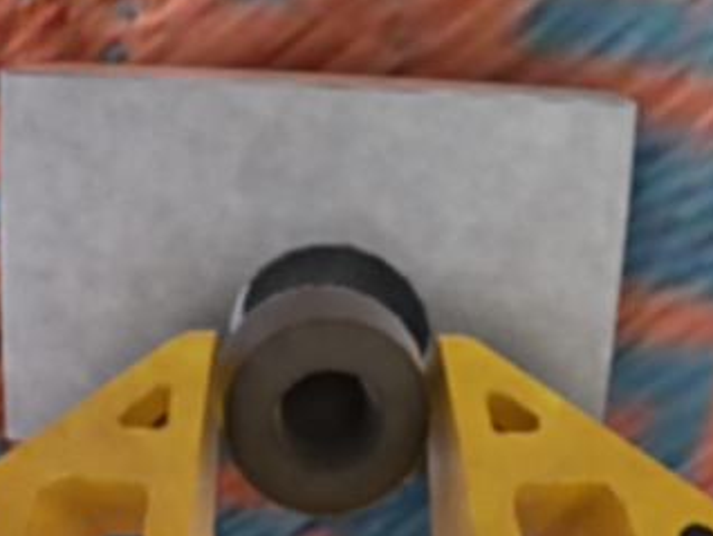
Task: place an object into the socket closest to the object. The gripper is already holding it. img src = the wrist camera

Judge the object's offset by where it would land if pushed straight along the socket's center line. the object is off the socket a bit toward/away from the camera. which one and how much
away, 2 mm
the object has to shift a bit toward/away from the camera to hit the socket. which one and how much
toward, 2 mm
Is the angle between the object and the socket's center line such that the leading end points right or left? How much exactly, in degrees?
left, 10 degrees
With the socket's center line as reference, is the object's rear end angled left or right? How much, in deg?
right, 10 degrees
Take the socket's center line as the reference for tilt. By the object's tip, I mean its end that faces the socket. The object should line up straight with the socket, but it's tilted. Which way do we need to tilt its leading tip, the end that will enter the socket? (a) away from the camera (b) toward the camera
b
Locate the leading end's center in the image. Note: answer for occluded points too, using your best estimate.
(318, 386)
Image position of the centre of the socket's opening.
(329, 341)
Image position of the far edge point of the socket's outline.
(301, 430)
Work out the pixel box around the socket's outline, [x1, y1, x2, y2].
[230, 243, 430, 434]
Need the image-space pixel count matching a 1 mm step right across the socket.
7.7
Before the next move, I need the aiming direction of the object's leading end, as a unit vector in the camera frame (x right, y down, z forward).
[-0.06, -0.11, 0.99]
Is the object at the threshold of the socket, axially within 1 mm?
no
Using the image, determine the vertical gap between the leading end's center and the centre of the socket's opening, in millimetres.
11 mm
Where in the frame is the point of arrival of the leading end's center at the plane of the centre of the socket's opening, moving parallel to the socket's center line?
(327, 358)
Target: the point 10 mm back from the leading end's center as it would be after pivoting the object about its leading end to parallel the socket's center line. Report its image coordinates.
(308, 416)
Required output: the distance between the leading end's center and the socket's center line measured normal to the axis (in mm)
2 mm
